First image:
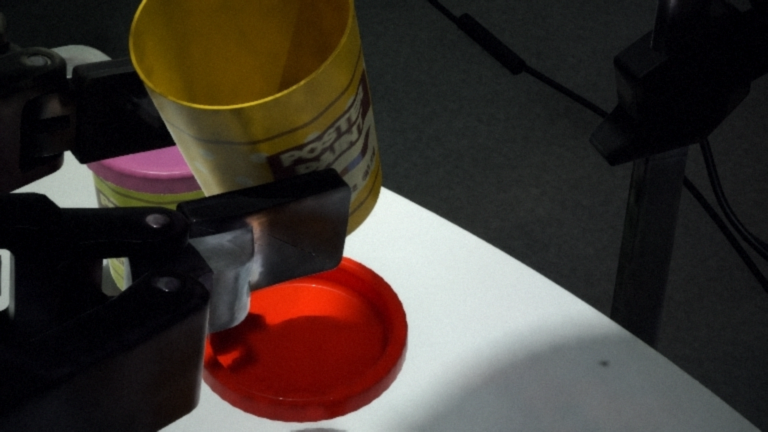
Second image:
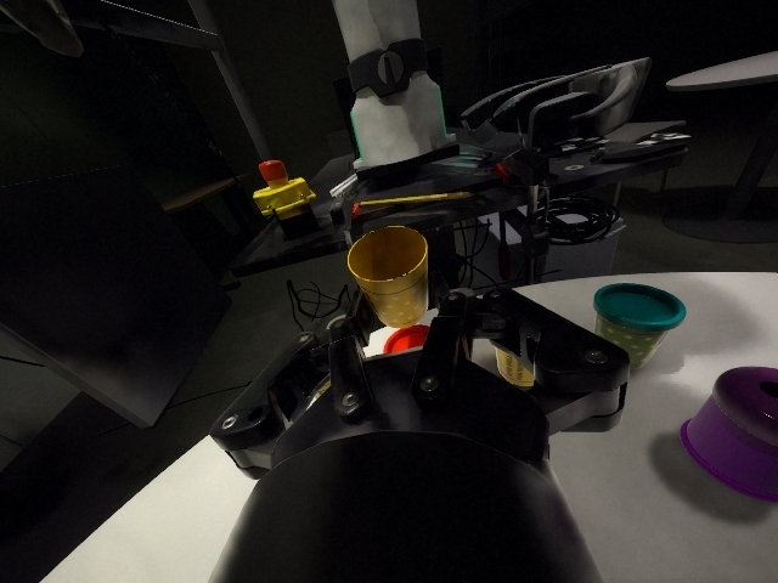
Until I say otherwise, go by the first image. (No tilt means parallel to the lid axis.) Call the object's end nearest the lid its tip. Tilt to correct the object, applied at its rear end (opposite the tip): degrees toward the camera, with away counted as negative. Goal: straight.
-8.6°

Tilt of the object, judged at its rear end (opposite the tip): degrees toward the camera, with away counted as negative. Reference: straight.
8.6°

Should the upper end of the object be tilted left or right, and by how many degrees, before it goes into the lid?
Right, 12.5 degrees

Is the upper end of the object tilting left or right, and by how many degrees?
Left, 12.5 degrees

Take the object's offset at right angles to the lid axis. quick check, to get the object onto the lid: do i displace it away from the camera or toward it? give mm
toward the camera, 0.7 mm

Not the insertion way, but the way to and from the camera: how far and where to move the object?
0.7 mm closer to the camera
